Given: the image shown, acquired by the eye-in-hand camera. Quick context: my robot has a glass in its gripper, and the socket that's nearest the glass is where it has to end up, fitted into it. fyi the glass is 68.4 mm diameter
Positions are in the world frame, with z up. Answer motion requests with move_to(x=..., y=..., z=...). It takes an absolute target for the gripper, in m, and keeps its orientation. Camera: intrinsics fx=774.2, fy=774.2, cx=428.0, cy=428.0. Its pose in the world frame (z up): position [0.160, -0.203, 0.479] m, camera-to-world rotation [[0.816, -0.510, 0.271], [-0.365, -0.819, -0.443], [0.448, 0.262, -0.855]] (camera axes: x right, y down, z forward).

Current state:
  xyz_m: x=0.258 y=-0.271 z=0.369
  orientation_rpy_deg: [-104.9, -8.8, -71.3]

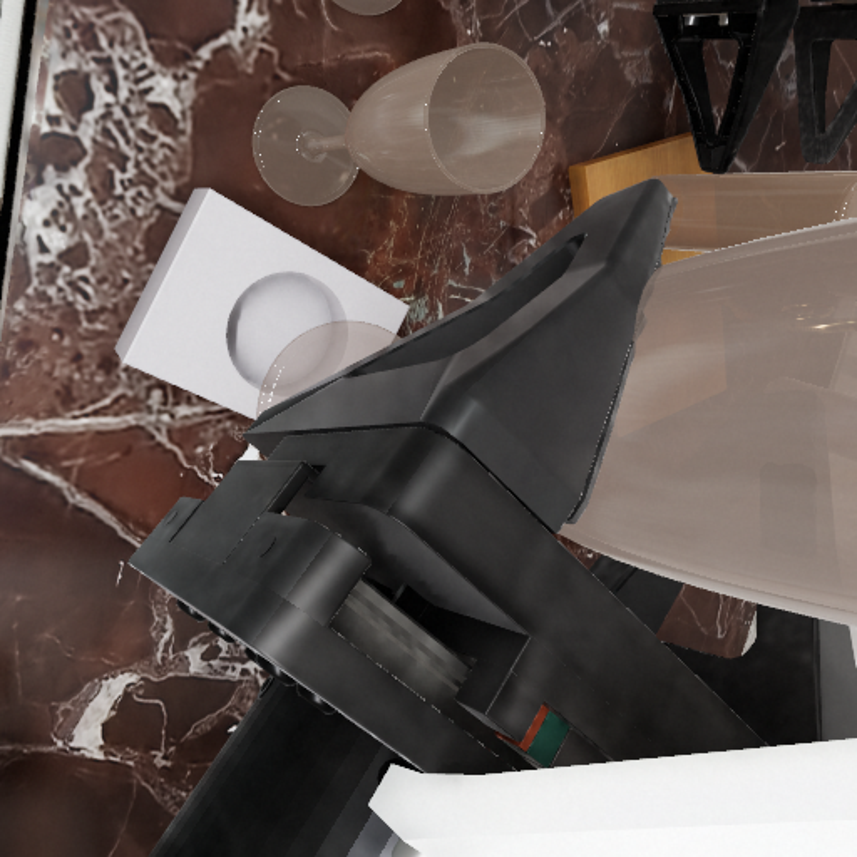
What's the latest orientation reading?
[-104.9, -8.8, -71.3]
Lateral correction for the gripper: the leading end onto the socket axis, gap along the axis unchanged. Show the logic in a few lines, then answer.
Now at x=0.258 y=-0.271 z=0.369
Move by x=0.030 y=-0.017 z=0.000
x: 0.258 + 0.030 = 0.288
y: -0.271 - 0.017 = -0.288
z: 0.369 + 0.000 = 0.369
=> move_to(x=0.288, y=-0.288, z=0.369)
